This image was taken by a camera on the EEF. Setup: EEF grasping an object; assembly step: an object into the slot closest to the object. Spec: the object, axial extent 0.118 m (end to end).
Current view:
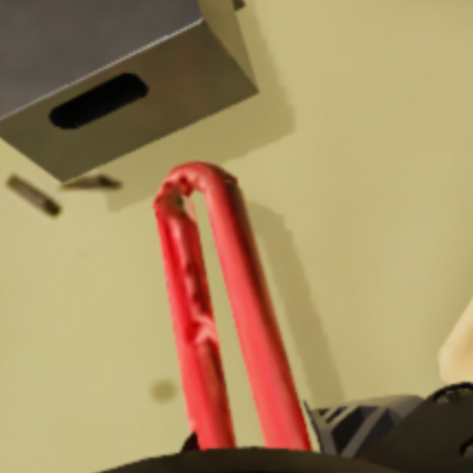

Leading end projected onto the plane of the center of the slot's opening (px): (178, 124)
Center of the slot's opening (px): (96, 103)
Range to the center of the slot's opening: 20.9 cm
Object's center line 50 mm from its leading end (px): (228, 362)

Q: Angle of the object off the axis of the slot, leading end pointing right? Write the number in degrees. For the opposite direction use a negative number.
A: 1

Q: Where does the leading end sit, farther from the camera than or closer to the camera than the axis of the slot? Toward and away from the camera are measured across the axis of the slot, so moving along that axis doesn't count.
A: Farther

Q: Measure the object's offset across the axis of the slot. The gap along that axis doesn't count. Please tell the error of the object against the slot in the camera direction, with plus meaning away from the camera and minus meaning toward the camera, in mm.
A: +14.3 mm
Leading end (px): (187, 163)
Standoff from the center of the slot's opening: 11.9 mm
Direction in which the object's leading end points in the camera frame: [-0.20, -0.87, 0.45]

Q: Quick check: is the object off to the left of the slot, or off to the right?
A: It's off to the right.

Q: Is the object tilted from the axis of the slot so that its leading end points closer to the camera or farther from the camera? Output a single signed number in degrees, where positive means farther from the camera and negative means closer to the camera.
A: -4
